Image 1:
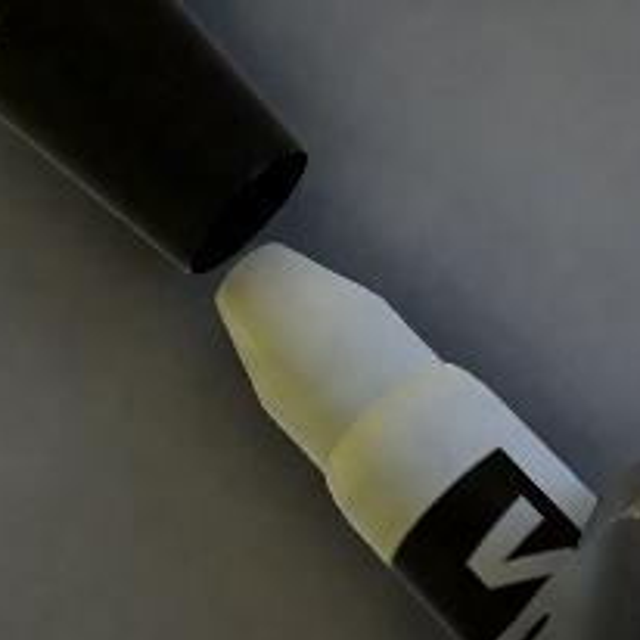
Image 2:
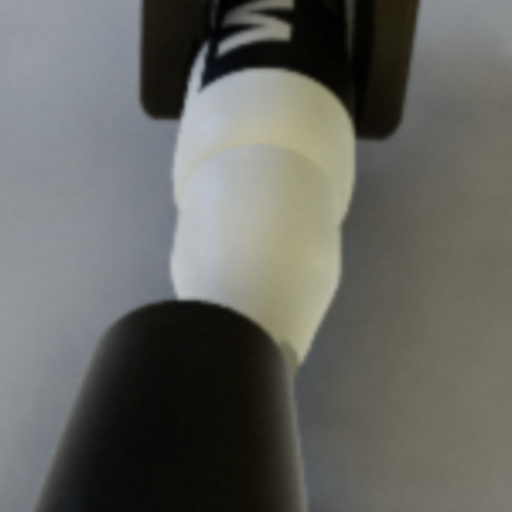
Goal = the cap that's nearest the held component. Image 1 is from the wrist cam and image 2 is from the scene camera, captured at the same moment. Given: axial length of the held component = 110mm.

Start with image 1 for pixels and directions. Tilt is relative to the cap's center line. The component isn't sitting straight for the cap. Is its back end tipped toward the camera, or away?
Toward
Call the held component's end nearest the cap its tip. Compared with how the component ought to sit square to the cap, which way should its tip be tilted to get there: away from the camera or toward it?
Toward it
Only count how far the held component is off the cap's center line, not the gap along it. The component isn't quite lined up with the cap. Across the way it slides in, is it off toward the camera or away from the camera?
away
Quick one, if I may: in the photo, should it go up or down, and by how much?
Up, 4 mm
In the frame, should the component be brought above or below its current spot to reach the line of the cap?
Above
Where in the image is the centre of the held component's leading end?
x=250, y=276
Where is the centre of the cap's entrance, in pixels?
x=246, y=210
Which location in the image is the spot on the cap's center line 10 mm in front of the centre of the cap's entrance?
x=328, y=290
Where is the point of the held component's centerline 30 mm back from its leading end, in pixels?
x=474, y=514
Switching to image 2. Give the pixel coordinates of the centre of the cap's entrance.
x=189, y=382
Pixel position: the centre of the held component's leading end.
x=248, y=362
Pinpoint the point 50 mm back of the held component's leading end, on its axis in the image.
x=278, y=32
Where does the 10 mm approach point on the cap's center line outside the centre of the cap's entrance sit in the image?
x=201, y=302
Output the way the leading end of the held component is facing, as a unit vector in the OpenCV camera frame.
[0.05, 0.79, -0.61]
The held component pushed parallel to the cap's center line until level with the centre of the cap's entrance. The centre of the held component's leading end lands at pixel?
x=245, y=394
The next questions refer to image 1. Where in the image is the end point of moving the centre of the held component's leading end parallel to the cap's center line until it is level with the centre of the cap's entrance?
x=219, y=246
